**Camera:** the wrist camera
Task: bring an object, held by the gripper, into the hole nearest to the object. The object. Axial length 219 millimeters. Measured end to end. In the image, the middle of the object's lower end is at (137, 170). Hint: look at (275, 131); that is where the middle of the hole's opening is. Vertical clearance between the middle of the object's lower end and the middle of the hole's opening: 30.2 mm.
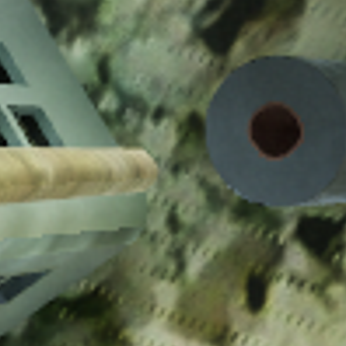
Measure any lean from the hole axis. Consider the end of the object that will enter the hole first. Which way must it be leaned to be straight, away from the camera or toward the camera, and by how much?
Toward the camera, 13°

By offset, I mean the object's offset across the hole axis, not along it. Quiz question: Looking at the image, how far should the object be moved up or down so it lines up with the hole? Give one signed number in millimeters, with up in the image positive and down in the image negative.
+5 mm

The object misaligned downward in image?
Yes

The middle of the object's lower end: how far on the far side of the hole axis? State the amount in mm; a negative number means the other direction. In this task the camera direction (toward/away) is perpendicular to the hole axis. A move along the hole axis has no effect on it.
7

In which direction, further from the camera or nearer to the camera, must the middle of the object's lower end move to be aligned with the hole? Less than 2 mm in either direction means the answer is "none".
Nearer
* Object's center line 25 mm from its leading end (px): (94, 172)
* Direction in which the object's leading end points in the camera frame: [0.34, 0.08, 0.94]
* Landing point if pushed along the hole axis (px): (226, 167)
